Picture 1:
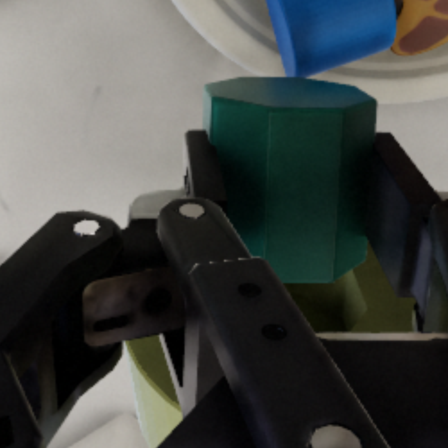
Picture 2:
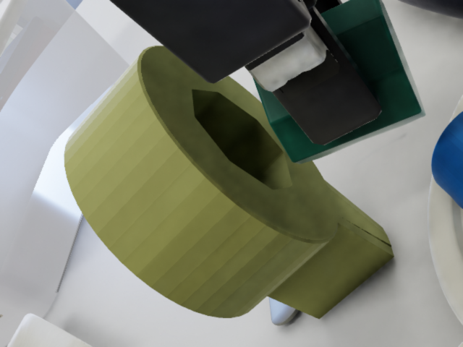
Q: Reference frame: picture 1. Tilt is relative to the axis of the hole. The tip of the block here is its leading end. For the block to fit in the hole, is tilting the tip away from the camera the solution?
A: Yes

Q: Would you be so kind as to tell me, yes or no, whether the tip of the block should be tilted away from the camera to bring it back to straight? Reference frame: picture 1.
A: Yes

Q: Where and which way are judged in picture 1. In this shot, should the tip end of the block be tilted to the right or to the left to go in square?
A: It should be tilted to the right.

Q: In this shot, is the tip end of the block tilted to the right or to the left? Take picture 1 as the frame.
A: It's tilted to the left.

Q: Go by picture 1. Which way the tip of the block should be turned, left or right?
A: It should be turned to the right.
